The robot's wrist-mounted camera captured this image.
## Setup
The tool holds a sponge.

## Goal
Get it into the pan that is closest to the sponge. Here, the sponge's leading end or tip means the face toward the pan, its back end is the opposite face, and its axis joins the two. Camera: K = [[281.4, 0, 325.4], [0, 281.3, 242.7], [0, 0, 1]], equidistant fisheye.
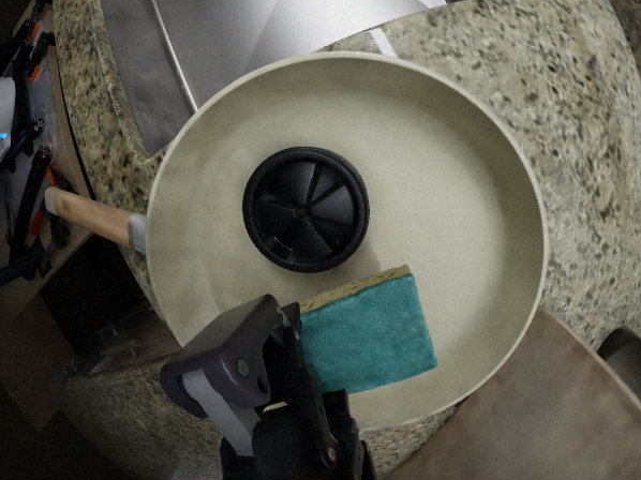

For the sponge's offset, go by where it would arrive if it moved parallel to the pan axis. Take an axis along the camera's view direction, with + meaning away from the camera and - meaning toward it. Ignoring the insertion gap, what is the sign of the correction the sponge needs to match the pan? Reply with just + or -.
-
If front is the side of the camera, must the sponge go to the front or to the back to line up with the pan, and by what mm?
To the front, 28 mm.
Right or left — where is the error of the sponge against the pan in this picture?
Right
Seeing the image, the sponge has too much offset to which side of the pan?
The right
